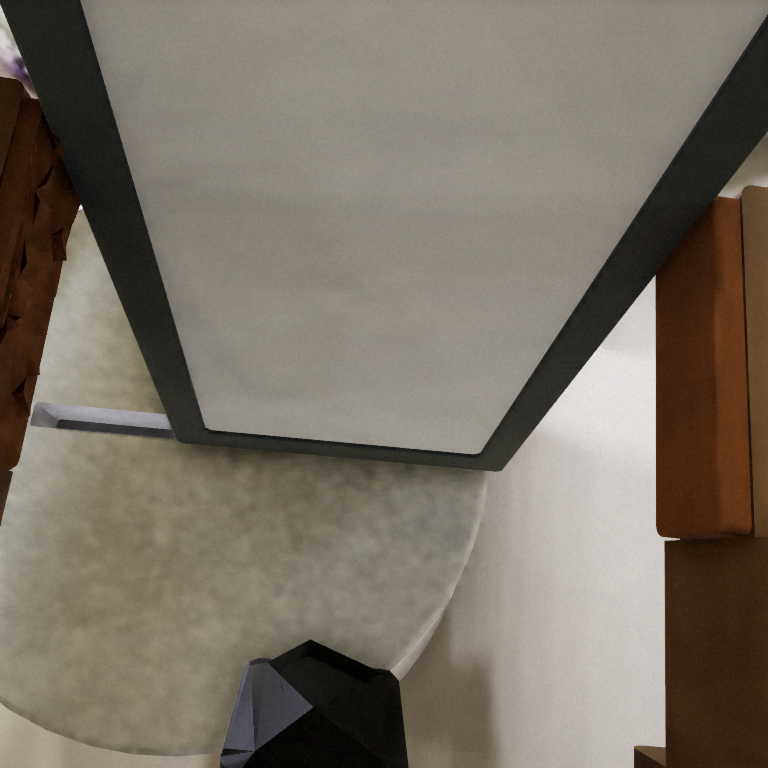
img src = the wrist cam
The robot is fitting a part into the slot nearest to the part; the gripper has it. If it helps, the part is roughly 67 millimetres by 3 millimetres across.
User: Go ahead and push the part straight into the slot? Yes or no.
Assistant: No. Swing the part's rear end 9.4 degrees toward the bottom of the picture, pivoting on its leading end. Move the part 28.4 mm to the left and 4.2 mm toward the top of the picture. Then slide it straight in.

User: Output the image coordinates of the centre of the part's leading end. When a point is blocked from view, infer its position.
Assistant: x=342, y=451

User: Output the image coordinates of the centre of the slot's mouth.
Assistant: x=205, y=430

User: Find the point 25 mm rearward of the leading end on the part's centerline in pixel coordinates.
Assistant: x=351, y=399

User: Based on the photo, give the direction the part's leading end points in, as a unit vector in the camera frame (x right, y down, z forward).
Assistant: [-0.12, 0.46, 0.88]

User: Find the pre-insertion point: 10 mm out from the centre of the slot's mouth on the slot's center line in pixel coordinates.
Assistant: x=198, y=417

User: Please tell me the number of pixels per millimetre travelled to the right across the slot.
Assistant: 4.9

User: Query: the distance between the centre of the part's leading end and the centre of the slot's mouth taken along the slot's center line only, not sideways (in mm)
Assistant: 2.1 mm

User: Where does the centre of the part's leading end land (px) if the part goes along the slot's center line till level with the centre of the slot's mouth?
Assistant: x=342, y=453

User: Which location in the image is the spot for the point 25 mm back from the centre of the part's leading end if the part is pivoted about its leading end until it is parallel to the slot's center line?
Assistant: x=351, y=421

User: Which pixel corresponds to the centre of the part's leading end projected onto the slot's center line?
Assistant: x=204, y=427
